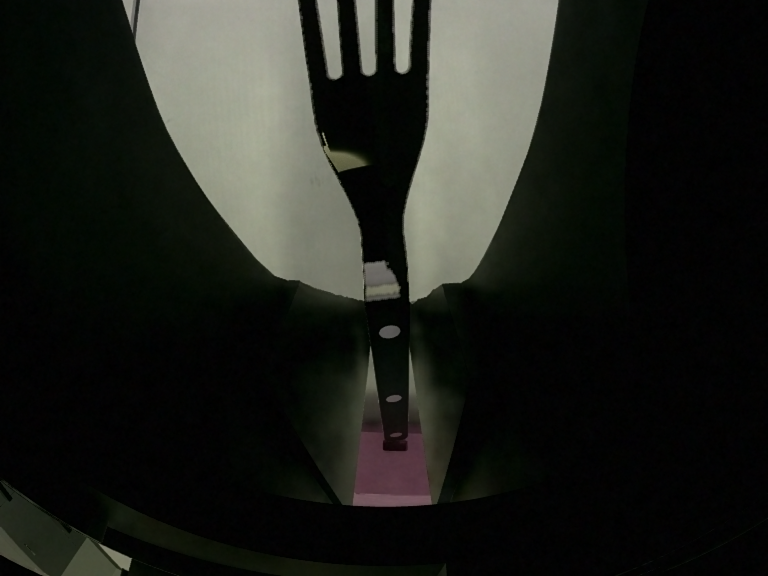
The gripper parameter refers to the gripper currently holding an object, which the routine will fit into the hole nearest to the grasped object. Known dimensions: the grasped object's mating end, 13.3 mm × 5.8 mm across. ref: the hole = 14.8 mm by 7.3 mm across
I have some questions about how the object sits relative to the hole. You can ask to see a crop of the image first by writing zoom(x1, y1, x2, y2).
zoom(330, 370, 430, 470)
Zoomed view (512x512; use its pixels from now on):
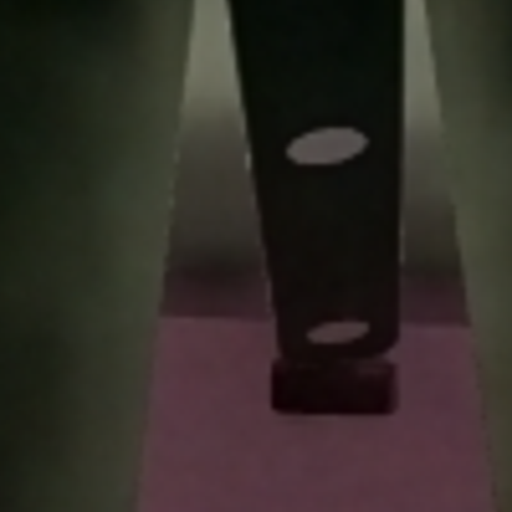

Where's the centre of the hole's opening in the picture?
(334, 386)

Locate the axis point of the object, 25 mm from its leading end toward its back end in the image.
(332, 263)

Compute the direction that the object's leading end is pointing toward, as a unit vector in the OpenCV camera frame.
[0.05, 0.69, 0.73]

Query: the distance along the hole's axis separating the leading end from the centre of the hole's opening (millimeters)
12.3

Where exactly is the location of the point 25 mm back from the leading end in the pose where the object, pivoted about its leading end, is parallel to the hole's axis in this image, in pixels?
(350, 243)

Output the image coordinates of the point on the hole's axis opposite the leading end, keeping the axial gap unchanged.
(340, 344)

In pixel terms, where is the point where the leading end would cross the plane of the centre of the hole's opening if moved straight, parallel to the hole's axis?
(331, 386)

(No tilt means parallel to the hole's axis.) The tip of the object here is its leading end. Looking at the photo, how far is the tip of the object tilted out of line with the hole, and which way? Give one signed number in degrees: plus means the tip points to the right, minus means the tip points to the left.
3°

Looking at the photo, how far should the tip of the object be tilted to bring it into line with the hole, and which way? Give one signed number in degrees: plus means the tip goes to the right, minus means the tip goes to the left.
-3°

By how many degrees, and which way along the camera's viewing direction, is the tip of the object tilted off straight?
6° away from the camera

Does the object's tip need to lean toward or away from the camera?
It needs to lean toward the camera.

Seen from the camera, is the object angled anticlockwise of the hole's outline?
Yes

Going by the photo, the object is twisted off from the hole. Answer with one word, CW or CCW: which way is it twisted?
CCW
